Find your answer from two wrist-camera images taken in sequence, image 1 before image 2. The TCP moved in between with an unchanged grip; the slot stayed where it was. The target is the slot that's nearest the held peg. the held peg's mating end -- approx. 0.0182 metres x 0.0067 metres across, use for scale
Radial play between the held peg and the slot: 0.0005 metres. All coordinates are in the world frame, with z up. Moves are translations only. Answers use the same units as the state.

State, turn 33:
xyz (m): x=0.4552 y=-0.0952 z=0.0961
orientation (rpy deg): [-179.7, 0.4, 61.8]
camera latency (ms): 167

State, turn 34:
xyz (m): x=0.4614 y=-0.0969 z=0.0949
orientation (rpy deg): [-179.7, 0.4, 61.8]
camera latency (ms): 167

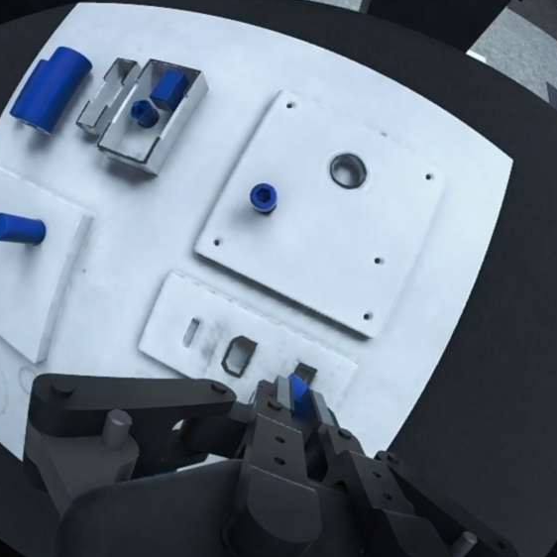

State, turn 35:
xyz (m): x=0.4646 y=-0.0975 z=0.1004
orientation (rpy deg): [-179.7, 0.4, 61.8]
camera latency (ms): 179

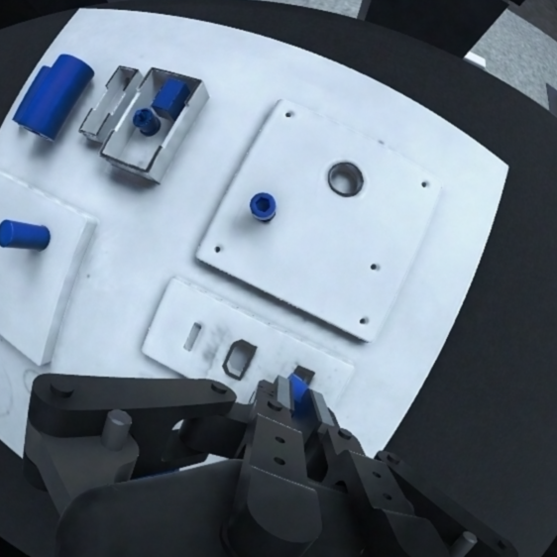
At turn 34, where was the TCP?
x=0.4614 y=-0.0969 z=0.0949

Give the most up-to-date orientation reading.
[-179.7, 0.4, 61.8]
